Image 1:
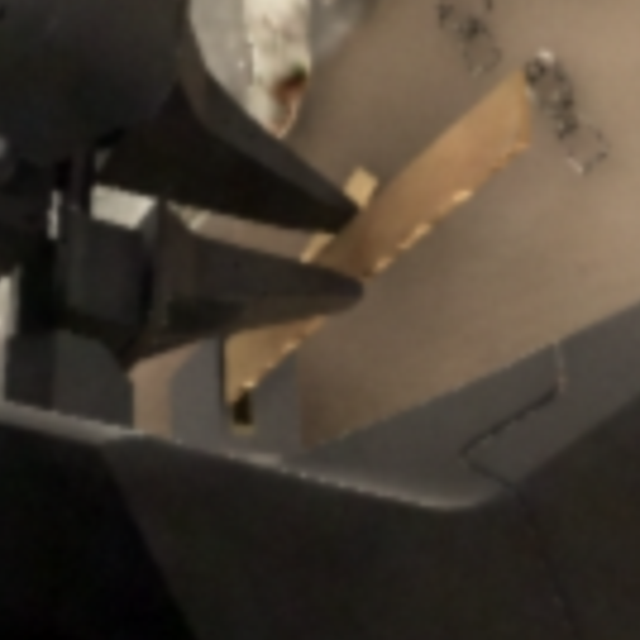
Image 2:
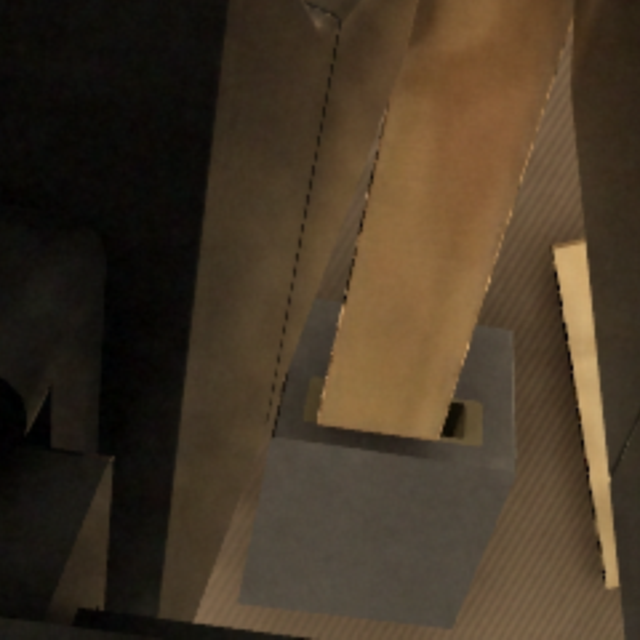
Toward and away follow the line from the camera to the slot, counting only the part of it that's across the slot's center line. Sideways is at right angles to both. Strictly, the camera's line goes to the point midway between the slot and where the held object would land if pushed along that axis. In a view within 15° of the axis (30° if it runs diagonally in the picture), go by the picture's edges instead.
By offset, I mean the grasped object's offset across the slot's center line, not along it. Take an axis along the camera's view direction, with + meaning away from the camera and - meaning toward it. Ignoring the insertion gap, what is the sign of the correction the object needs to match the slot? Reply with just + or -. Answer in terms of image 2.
+
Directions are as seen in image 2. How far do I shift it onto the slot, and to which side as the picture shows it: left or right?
1.9 mm to the right
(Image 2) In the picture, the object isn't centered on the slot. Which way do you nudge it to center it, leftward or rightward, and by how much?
Rightward, 1.9 mm
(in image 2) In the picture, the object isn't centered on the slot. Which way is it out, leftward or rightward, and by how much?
Leftward, 1.9 mm
